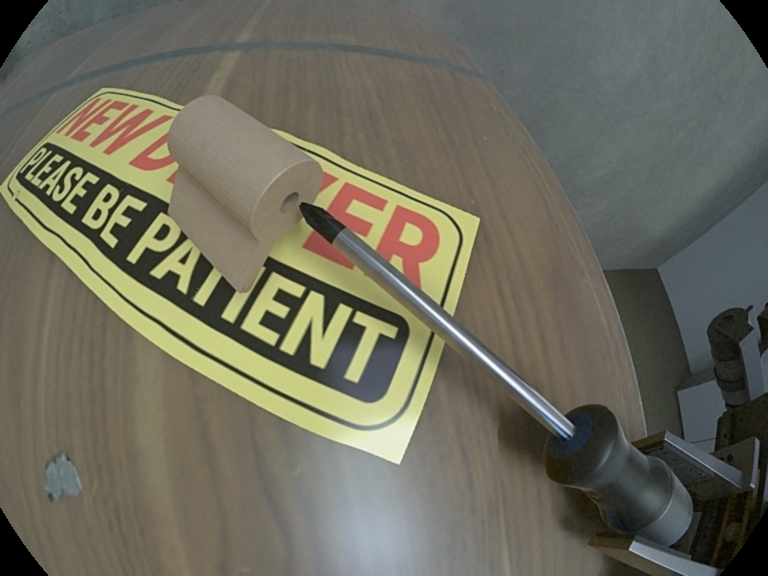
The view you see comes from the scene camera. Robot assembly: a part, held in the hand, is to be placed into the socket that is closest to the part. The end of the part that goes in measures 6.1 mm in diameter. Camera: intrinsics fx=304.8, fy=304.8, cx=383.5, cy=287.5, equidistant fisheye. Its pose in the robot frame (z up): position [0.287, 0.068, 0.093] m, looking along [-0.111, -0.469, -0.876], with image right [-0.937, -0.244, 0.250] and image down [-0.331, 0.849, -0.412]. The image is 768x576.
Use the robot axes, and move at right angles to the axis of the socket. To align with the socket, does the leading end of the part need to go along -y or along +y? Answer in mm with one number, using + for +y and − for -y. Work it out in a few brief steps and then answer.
Move down in the image ≈ 1.6 mm, along [0.34, 0.80, -0.50]
Move farther from the camera ≈ -0.8 mm, along [-0.20, -0.46, -0.86]
y: 1.6 × 0.8 + -0.8 × -0.46 = 1.6 mm
Final answer: 1.6

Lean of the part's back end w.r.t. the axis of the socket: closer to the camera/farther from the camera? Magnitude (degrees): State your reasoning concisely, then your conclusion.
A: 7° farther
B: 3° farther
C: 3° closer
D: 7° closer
If it were straight, the part would be seen about 63° from end-on
It's seen about 66° from end-on
Its back end leans 66 - 63 = 3° farther from the camera, so its leading end points closer to the camera
Final answer: B

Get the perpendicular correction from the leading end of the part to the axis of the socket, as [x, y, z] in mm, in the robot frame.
[0.7, 1.7, -0.1]

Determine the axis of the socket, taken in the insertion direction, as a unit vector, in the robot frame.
[0.92, -0.39, 0.00]

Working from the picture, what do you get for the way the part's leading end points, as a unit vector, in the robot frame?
[0.92, -0.38, 0.05]

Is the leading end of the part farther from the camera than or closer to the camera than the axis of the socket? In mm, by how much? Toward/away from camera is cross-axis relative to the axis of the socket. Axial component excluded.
Farther, 0.8 mm

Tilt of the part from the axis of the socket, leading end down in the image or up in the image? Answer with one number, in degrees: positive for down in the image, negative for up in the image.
-1

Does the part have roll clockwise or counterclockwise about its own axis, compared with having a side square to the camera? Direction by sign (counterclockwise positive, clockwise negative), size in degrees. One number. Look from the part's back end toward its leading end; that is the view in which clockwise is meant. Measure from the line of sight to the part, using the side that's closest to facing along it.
20
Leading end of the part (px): (301, 204)
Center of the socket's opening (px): (289, 202)
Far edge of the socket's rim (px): (294, 206)
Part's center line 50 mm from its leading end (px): (449, 330)
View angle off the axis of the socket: 62°
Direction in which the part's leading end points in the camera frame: [-0.76, -0.65, 0.03]
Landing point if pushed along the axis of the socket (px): (294, 198)
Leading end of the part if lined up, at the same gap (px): (296, 208)
